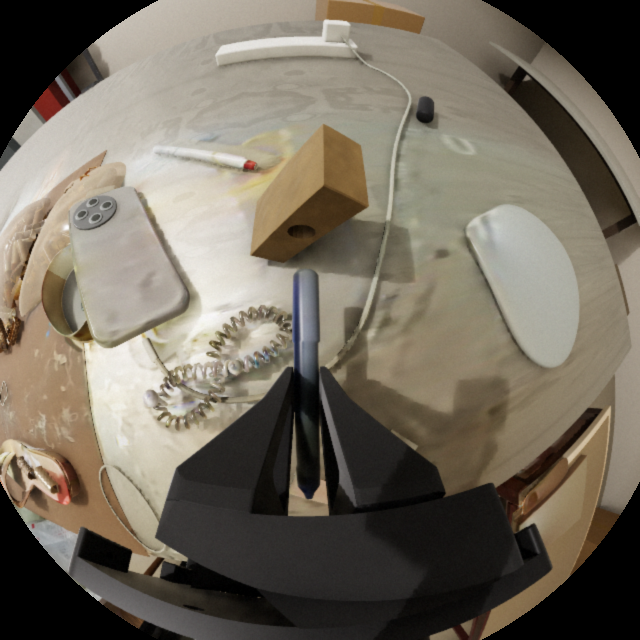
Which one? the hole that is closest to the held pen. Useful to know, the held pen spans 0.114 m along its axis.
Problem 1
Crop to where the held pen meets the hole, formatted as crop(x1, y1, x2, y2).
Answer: crop(210, 190, 400, 380)
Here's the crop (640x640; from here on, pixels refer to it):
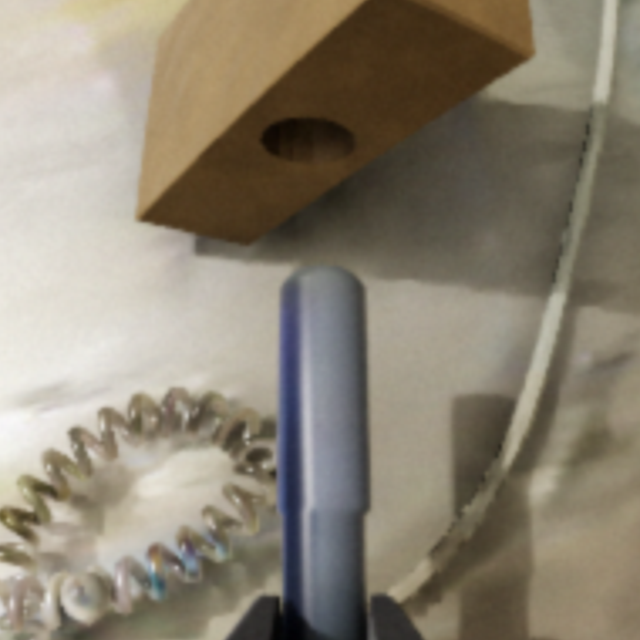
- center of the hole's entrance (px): [308, 141]
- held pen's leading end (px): [323, 276]
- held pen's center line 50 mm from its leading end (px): [325, 621]
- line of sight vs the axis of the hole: 59.7°
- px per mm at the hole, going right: 6.3
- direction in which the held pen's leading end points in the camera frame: [-0.01, -0.98, 0.17]
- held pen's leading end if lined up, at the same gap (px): [304, 279]
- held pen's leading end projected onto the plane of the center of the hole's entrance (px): [326, 137]
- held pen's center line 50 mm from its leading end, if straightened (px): [319, 621]
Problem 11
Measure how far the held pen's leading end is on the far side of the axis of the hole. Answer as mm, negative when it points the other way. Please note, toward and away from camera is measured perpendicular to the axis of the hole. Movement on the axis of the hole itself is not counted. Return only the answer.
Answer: -1
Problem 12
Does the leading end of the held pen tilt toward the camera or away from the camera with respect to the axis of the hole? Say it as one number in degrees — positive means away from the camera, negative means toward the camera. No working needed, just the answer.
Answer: +0.1
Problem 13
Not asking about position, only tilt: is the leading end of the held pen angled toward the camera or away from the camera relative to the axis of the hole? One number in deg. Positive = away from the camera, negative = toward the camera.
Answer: +0.1
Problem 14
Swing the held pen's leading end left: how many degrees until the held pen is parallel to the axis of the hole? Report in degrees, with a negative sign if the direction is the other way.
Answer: -0.9
